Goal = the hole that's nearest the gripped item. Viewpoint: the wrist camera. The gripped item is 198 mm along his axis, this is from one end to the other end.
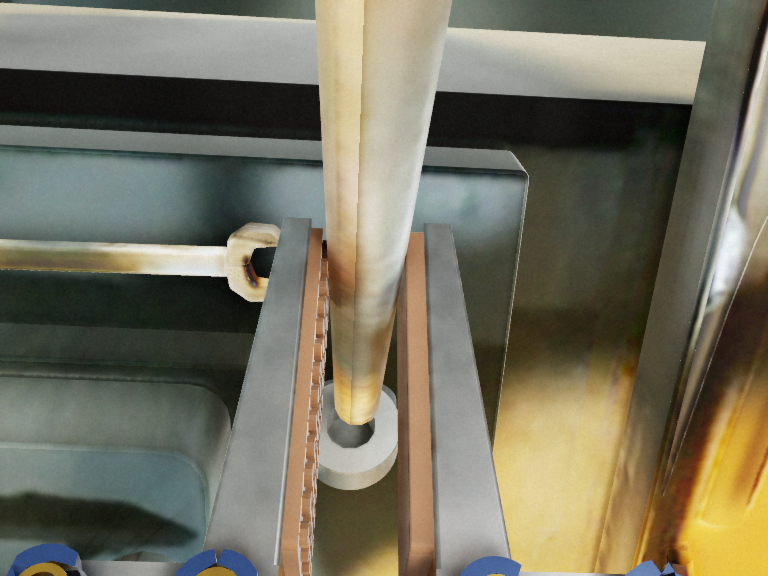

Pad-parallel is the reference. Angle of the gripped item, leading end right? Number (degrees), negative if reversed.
0

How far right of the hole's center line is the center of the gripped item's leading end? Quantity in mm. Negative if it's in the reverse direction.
1.7

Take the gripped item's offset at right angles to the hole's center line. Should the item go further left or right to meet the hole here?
left

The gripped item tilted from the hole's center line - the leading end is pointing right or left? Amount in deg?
0°

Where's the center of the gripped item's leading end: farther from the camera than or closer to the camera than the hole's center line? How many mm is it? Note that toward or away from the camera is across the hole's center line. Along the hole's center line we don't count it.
Farther, 4.7 mm

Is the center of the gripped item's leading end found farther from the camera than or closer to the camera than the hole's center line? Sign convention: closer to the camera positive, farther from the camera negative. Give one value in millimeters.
-4.7

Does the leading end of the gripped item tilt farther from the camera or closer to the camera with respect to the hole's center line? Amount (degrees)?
Farther, 11°

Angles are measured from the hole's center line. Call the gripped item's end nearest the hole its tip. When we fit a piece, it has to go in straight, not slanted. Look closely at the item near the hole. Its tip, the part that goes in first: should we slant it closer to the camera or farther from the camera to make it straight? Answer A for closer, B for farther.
A
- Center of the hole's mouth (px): (350, 424)
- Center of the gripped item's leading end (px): (356, 403)
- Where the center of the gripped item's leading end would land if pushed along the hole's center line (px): (356, 410)
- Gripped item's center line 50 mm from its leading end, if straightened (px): (359, 316)
